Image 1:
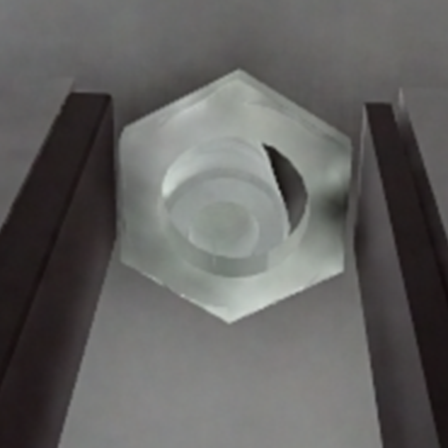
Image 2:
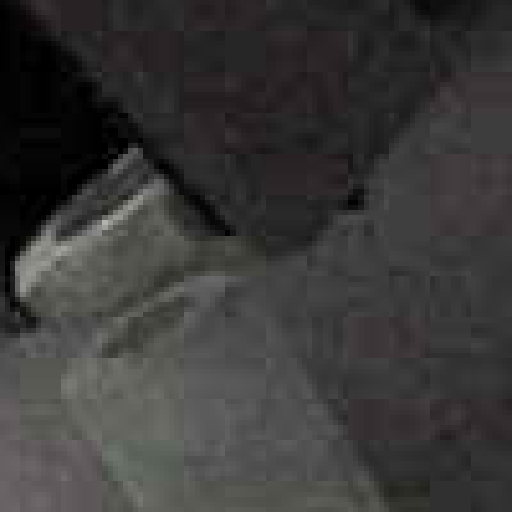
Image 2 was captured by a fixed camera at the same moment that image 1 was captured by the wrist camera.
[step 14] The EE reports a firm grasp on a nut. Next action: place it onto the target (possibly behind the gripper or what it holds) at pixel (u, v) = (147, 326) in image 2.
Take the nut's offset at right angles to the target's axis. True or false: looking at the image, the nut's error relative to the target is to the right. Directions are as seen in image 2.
True
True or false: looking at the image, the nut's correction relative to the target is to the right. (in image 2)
False
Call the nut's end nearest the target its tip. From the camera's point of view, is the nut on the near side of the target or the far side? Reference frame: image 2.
The far side.
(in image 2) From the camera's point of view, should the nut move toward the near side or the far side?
Toward the near side.
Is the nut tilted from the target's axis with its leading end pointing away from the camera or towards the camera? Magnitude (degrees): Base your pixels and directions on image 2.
Towards, 3 deg
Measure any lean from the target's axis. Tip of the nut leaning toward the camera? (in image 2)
Yes
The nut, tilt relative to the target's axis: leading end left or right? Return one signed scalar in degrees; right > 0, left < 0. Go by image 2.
7
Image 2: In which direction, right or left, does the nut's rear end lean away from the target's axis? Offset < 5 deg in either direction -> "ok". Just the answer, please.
Left
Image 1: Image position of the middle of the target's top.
(224, 235)
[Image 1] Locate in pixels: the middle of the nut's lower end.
(235, 191)
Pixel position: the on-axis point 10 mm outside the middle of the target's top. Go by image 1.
(231, 281)
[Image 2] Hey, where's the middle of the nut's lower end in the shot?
(184, 223)
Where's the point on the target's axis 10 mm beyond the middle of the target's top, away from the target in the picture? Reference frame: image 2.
(44, 165)
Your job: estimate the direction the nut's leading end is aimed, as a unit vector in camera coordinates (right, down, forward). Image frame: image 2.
[0.60, 0.76, 0.26]
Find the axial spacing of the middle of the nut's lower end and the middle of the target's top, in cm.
0.31 cm
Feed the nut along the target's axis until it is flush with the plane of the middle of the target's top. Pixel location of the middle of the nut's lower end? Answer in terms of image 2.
(215, 273)
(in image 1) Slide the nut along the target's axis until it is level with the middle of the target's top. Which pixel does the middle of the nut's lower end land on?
(232, 179)
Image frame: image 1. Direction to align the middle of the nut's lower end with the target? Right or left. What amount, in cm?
Left, 0.15 cm
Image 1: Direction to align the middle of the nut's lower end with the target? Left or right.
Left
